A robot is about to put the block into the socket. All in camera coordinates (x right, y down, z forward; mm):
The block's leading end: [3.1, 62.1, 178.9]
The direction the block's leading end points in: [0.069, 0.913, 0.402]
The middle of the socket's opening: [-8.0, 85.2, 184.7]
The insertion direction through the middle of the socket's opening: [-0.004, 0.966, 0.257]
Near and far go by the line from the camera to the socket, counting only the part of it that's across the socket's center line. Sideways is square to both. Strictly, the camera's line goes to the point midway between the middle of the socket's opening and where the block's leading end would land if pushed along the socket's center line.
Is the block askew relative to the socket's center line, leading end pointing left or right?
Right

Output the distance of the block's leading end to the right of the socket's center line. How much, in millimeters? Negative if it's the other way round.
11.1

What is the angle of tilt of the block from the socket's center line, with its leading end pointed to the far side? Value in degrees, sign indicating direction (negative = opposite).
9
